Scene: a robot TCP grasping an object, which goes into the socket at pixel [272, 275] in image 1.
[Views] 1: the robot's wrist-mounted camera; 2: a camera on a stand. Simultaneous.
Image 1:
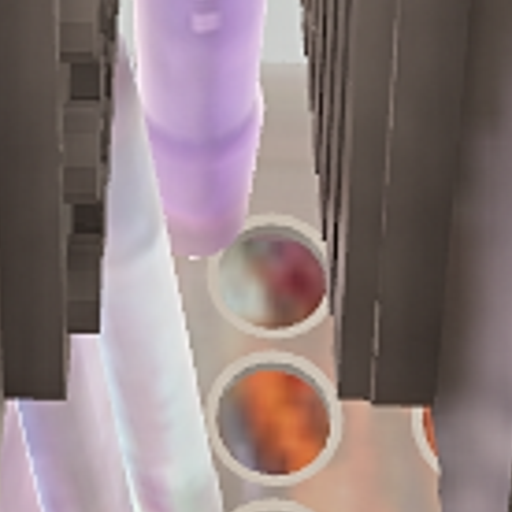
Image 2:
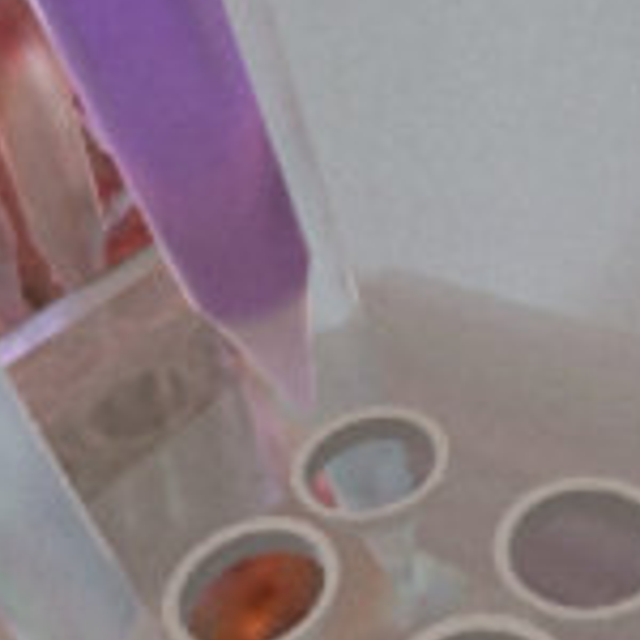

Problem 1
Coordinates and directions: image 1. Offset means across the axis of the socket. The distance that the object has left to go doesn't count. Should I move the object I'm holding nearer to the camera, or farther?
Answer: I should move it nearer.

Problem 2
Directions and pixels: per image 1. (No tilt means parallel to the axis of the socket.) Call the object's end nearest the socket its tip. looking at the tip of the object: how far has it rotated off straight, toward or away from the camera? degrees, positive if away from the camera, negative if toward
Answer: +6°

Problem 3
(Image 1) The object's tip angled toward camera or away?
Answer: away

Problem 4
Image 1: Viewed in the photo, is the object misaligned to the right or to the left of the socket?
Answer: Left

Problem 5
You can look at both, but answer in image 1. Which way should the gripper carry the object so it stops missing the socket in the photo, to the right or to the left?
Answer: It should carry it to the right.
